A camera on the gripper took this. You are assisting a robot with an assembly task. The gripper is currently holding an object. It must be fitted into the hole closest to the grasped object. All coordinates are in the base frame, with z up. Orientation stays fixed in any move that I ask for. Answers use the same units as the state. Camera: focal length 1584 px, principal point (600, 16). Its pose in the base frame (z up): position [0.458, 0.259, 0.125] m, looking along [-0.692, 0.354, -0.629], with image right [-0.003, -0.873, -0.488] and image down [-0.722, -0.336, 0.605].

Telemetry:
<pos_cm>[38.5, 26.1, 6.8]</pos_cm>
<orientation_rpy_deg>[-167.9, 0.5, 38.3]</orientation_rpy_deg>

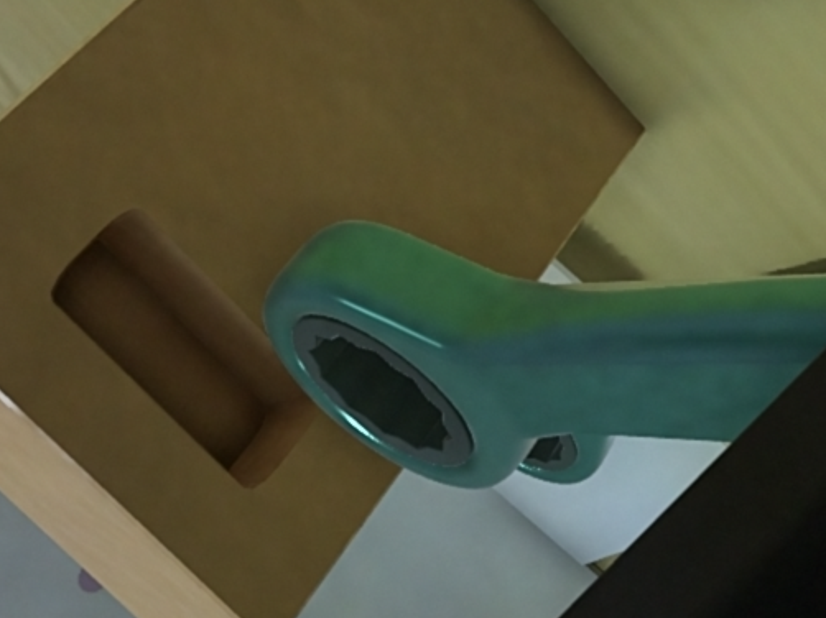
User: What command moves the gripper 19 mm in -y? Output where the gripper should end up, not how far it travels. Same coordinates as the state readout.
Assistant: [38.5, 24.2, 6.8]
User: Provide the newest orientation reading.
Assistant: [-167.9, 0.5, 38.3]
